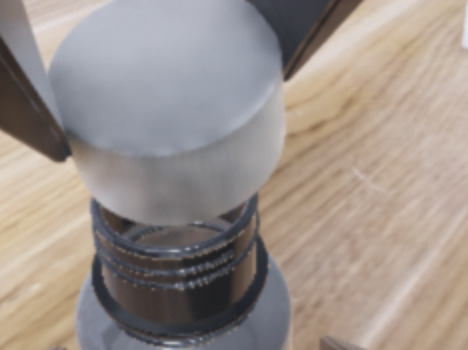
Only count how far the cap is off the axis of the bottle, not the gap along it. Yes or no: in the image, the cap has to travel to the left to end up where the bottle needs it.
Yes

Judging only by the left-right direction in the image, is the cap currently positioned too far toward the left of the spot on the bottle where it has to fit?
No

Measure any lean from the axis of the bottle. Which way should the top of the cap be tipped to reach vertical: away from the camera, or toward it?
away

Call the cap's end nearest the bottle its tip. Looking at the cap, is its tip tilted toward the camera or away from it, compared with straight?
away

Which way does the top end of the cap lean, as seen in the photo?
Left

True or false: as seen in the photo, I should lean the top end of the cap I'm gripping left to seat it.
False

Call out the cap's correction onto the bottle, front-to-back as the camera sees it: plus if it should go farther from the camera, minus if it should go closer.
+6.1 mm
